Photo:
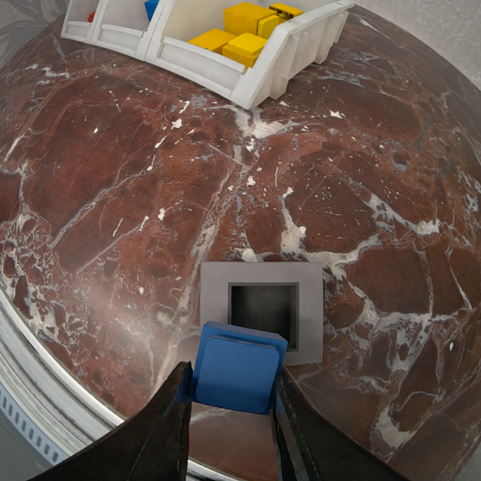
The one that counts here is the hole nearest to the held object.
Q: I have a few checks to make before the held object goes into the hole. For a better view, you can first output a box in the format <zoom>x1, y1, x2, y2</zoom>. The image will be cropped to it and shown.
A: <zoom>130, 240, 330, 440</zoom>
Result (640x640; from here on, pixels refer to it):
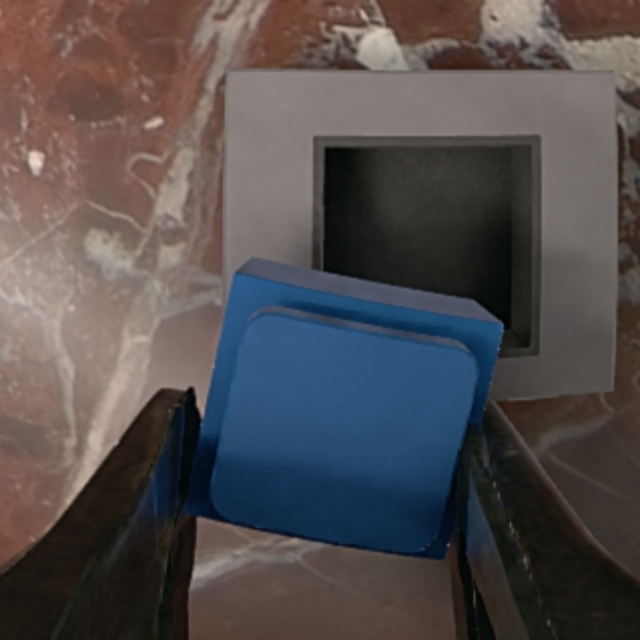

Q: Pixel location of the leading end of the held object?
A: [339, 386]

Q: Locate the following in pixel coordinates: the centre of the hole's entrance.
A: [428, 250]

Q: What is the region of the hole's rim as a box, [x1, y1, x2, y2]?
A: [321, 144, 532, 353]

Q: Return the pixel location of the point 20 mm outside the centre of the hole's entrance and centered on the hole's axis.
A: [447, 267]

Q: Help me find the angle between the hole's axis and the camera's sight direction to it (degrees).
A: 9.5°

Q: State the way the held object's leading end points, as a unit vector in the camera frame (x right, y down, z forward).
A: [-0.03, 0.24, 0.97]

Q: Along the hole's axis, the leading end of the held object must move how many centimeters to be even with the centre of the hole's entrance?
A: Unclear when looking along the axis: probably 0.2 to 1.5 cm. A look from the side would help.

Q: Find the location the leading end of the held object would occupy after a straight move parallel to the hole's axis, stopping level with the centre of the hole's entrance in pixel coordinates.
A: [339, 363]

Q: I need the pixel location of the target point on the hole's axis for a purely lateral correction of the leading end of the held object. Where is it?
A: [439, 260]

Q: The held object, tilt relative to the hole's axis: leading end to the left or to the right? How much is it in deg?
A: left, 0.4°

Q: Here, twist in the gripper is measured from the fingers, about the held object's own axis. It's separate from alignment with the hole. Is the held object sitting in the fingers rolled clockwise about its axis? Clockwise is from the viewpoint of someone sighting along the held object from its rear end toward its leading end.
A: yes

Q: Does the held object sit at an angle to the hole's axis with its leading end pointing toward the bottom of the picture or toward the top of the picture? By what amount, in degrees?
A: down, 1.5°

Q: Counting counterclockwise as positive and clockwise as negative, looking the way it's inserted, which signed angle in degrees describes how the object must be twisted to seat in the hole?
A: 11.5°

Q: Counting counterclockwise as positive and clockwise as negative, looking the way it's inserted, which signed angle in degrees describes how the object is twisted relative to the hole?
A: -11.5°

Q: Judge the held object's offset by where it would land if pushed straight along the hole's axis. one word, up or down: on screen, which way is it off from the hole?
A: down

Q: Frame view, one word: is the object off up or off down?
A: down
